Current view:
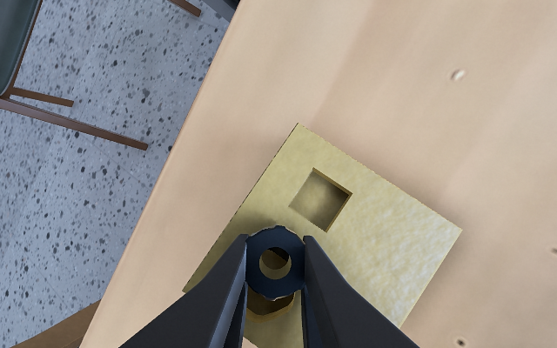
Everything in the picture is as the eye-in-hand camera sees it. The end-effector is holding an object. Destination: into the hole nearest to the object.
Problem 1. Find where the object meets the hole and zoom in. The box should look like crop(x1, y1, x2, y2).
crop(150, 88, 410, 348)
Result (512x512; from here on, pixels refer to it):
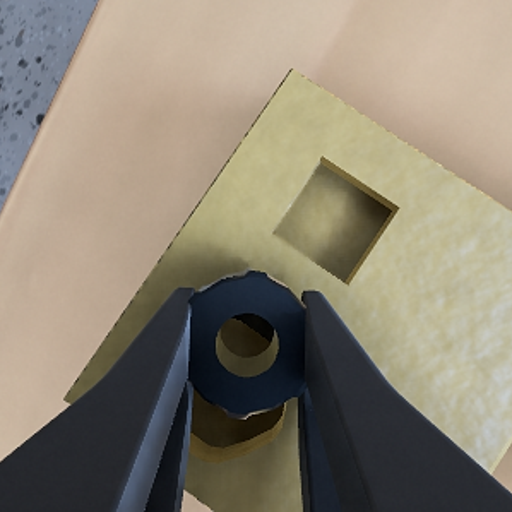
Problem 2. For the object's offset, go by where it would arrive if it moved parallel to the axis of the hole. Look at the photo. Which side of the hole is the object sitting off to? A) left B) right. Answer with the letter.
B
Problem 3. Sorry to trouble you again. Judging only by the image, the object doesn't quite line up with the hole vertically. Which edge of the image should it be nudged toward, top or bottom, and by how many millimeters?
Bottom, 10.4 mm
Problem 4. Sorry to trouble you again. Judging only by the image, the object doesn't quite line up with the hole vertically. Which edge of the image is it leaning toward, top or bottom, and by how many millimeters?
Top, 10.4 mm
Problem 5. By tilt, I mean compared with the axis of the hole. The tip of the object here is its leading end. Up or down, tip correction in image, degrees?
Down 2°
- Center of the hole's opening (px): (220, 389)
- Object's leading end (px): (247, 329)
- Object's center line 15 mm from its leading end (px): (247, 344)
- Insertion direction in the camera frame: [0.06, 0.12, 0.99]
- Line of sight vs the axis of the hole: 12°
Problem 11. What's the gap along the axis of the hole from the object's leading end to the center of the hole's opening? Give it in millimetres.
Unclear when looking along the axis: about 0 to 12 mm. A side view would settle it.
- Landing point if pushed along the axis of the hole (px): (247, 328)
